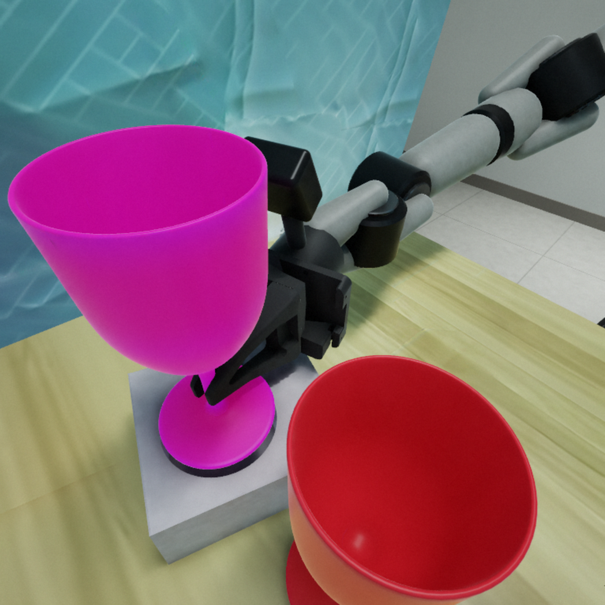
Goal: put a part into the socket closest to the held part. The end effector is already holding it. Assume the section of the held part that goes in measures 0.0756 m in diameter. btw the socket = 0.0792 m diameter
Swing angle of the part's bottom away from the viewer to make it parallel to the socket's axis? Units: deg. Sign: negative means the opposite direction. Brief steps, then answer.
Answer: If it were straight, the part would be seen about 33° from end-on
It's seen about 30° from end-on
Its tail end leans 33 - 30 = 3° toward the viewer, so its bottom points away from the viewer
Final answer: -3
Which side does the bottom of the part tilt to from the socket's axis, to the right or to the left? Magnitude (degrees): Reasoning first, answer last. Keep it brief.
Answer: Bottom at (218, 411)
50 mm back along its center line: (205, 368)
If it were straight, that would be at (209, 363)
The difference has a component of 4.5 px to the left
At about 1.81 px/mm, that's 4.5 / 1.81 = 2.5 mm
Its tail end leans asin(2.5 / 50) = 3° that way, so its bottom points to the right
Final answer: 3° right
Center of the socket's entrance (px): (219, 419)
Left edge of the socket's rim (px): (159, 434)
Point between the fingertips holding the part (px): (200, 396)
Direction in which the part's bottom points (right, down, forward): [-0.02, 0.71, 0.70]
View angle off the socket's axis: 32°
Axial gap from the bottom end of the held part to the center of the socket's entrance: 12.2 mm
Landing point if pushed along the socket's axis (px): (220, 421)
